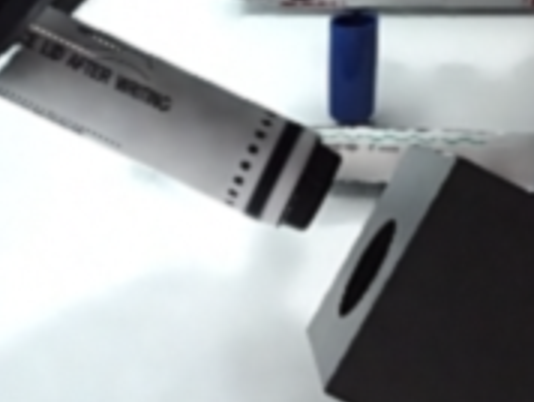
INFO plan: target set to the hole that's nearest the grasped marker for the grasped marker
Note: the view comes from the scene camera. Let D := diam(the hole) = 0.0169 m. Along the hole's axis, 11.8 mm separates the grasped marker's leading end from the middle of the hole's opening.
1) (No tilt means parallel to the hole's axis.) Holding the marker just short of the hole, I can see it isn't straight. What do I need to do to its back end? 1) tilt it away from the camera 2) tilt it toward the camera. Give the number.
2

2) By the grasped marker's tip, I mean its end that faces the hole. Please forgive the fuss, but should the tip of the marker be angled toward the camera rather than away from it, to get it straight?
No

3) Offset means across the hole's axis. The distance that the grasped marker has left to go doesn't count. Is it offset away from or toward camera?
Toward

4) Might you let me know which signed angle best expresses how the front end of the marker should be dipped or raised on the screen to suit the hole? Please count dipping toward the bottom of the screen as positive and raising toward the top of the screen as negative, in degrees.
+2°
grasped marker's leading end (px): (324, 195)
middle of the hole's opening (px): (366, 268)
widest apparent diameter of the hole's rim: 111 px
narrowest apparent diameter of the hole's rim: 23 px
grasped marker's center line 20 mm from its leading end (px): (200, 136)
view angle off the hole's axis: 78°
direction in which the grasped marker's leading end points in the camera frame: [0.90, 0.44, -0.04]
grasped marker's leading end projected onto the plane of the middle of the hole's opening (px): (396, 231)
